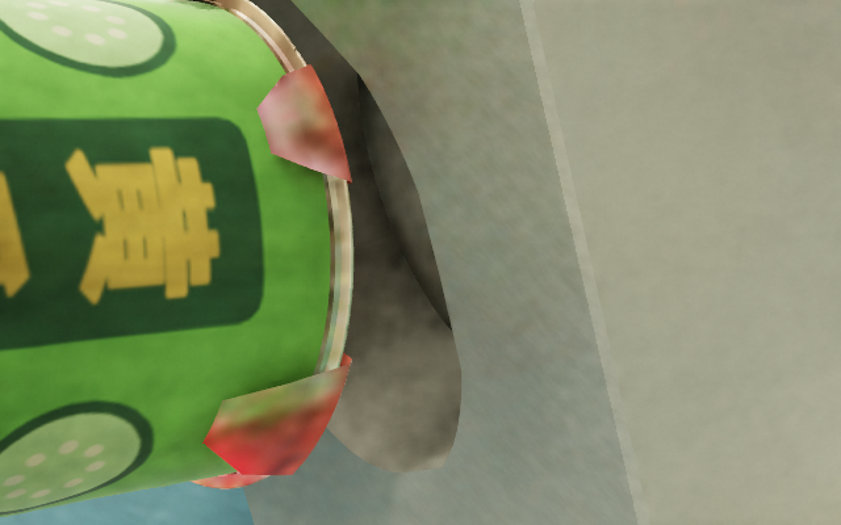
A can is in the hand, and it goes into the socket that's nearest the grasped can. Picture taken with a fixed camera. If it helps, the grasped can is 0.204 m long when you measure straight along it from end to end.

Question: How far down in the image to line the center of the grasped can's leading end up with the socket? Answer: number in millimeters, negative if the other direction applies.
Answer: 5
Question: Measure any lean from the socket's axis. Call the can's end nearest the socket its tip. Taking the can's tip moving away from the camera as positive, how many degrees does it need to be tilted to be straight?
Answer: -16.1°
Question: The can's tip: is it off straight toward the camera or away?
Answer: Away, by 16.1°.
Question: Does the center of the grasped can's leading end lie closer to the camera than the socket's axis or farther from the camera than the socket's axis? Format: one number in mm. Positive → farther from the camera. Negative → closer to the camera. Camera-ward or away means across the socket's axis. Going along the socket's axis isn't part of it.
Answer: 6
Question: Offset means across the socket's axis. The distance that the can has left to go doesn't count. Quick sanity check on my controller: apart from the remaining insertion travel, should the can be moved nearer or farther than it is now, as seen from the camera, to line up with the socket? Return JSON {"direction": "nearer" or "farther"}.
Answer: {"direction": "nearer"}
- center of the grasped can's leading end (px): (205, 240)
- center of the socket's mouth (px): (315, 239)
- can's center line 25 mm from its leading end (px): (37, 252)
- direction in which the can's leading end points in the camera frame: [0.75, -0.07, 0.66]
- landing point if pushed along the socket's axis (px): (288, 211)
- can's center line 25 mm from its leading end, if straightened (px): (31, 303)
